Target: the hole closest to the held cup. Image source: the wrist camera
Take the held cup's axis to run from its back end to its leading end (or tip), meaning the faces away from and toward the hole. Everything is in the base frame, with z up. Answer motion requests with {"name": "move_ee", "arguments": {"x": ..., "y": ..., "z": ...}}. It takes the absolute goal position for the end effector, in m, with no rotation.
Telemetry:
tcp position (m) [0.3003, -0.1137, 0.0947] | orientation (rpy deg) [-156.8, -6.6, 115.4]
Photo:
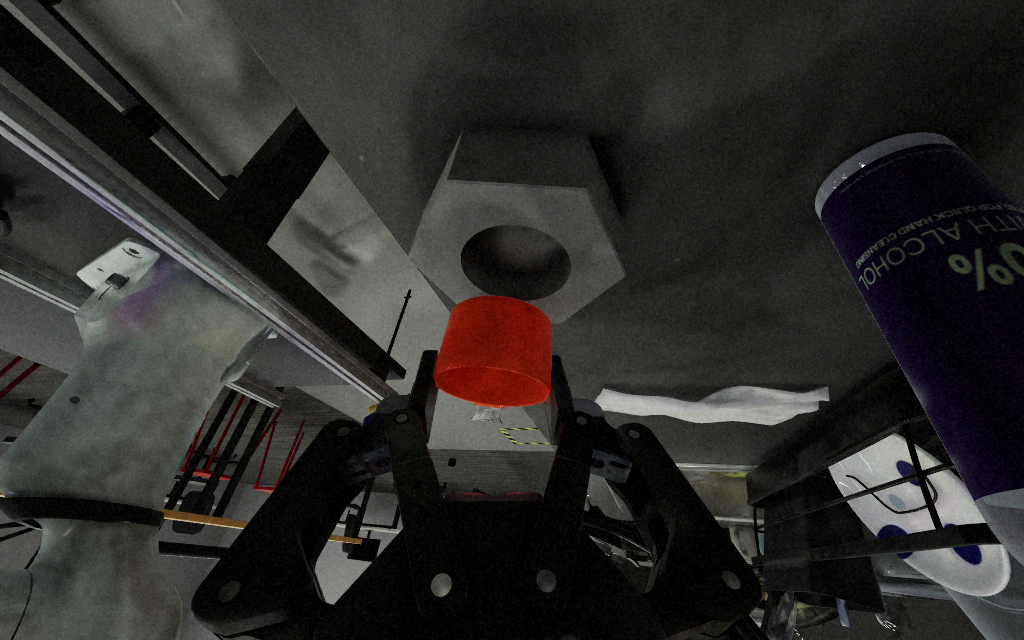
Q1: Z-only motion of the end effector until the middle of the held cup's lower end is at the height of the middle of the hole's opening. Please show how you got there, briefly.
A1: Now at [0.3003, -0.1137, 0.0947]
Move by [0.0000, 0.0000, -0.0210]
x: 0.3003 + 0.0000 = 0.3003
y: -0.1137 + 0.0000 = -0.1137
z: 0.0947 - 0.0210 = 0.0737
So: {"name": "move_ee", "arguments": {"x": 0.3003, "y": -0.1137, "z": 0.0737}}
